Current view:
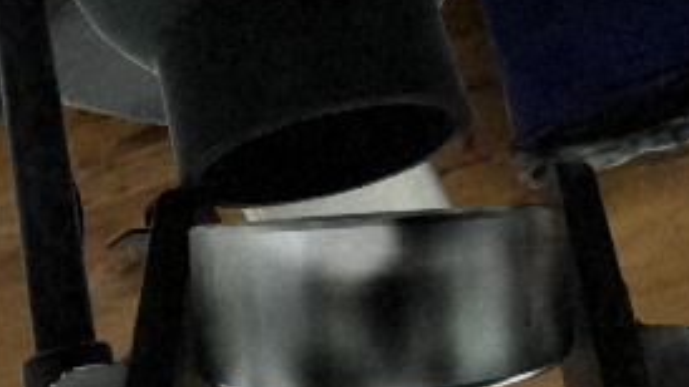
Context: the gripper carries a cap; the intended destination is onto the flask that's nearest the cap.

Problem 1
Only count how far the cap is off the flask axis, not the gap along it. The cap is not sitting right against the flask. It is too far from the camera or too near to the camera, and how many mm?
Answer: Too near to the camera, by 4.2 mm.

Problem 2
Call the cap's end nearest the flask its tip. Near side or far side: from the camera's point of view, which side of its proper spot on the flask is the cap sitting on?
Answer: Near side

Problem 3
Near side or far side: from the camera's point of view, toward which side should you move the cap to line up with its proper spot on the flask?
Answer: Far side

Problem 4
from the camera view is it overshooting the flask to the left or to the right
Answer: to the right

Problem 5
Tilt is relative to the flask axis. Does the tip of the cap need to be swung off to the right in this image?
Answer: No.

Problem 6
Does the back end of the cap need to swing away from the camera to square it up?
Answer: No

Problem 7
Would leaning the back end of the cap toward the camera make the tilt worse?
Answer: No
